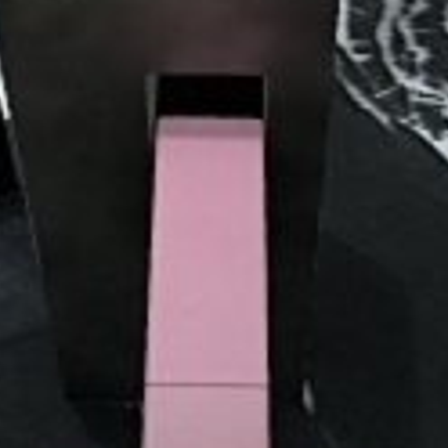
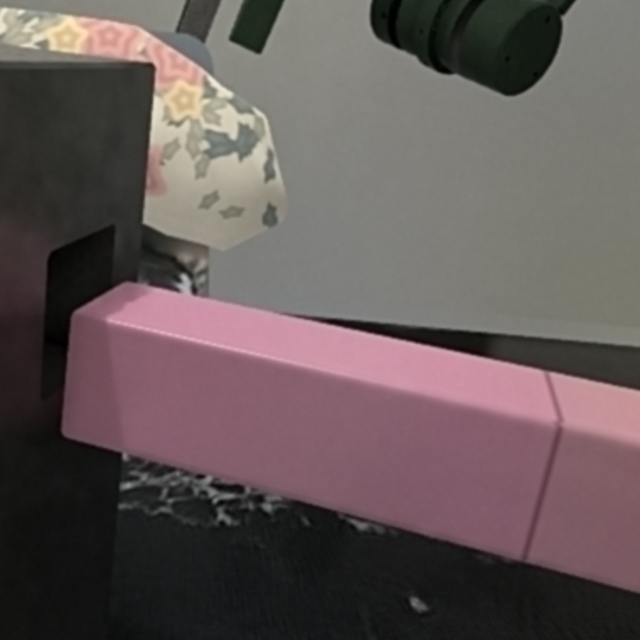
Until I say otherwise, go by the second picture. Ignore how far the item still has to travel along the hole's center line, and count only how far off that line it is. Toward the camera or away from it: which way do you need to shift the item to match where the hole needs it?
Toward

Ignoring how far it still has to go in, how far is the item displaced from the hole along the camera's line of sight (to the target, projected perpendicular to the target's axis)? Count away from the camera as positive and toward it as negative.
+2 mm

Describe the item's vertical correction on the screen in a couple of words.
Move it up
